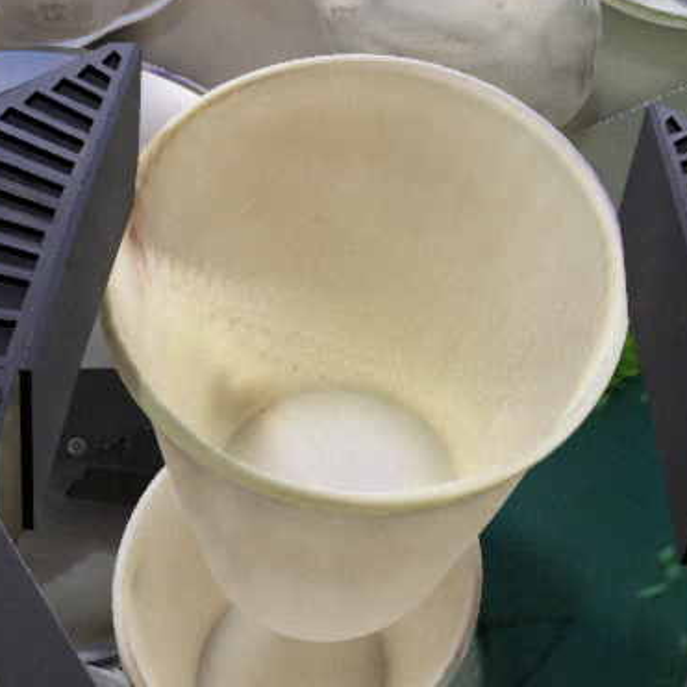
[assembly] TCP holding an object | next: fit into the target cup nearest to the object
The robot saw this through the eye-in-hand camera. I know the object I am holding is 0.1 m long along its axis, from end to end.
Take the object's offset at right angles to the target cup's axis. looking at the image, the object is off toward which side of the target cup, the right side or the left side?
the right side
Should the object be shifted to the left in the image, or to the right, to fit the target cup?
It should be shifted to the left.
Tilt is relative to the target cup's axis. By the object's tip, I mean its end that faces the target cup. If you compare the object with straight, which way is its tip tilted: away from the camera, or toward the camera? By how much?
Toward the camera, 3 degrees
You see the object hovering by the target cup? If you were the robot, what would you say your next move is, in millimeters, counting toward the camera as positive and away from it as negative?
+4.3 mm
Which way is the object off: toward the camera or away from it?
Away from the camera, 4.3 mm.
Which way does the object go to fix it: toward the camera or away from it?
Toward the camera, 4.3 mm.
